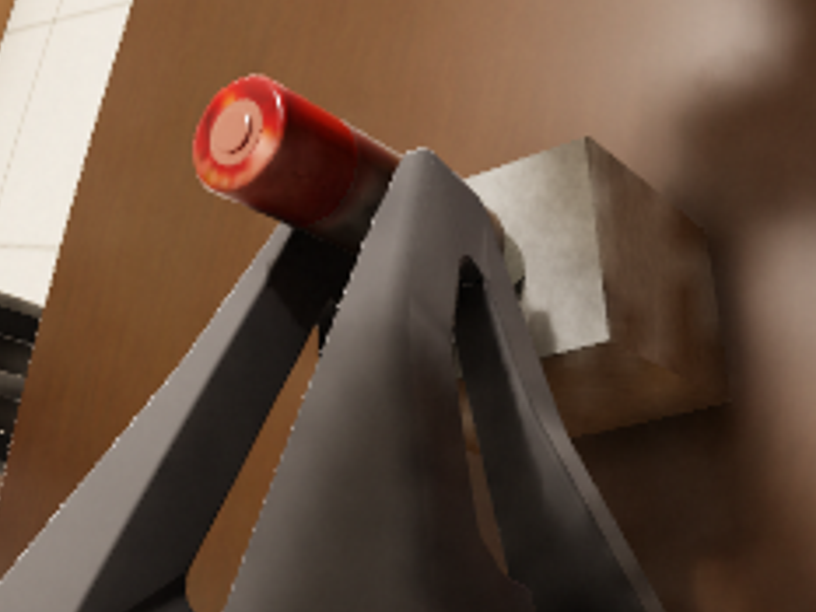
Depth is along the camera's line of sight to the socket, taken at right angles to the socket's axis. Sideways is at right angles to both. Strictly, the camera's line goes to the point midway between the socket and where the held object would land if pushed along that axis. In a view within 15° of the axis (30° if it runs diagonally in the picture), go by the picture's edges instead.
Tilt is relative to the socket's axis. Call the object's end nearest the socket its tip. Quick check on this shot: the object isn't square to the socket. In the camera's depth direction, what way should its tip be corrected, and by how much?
Toward the camera, 3.9°

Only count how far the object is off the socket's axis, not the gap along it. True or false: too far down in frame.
False

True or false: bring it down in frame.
True
